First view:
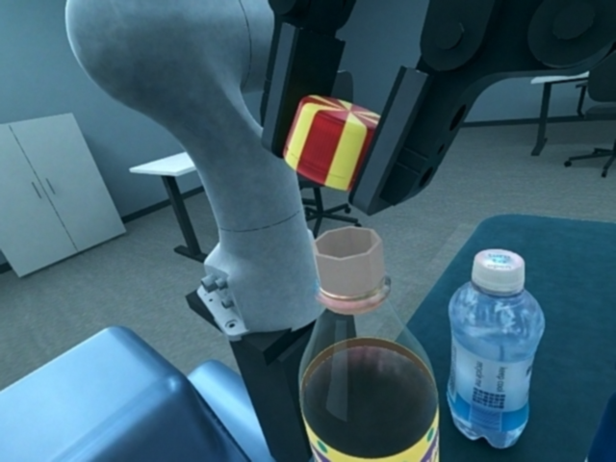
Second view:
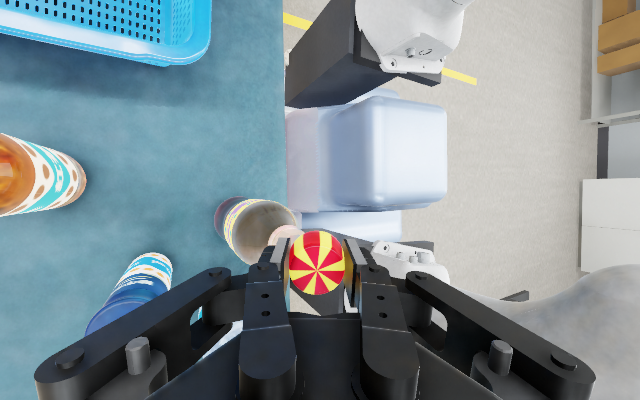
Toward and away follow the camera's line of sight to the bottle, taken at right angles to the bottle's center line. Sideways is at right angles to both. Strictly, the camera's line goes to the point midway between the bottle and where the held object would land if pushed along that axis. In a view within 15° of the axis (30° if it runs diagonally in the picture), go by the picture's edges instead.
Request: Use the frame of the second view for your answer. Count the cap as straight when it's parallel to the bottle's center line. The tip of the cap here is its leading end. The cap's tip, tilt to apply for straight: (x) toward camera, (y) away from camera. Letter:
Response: x
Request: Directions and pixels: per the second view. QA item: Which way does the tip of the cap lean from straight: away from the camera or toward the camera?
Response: The tip leans 17° away from the camera.
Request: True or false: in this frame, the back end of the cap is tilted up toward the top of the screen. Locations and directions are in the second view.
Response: False
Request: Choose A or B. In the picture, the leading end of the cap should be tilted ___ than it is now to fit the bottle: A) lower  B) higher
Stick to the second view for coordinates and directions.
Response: A
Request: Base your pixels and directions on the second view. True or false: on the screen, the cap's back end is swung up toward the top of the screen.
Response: False
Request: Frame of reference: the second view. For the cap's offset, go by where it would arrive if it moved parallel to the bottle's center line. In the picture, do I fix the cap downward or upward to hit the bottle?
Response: Fix it downward in the picture.
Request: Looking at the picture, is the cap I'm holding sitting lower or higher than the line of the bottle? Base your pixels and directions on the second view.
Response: higher
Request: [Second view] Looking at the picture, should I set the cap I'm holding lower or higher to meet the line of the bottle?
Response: lower
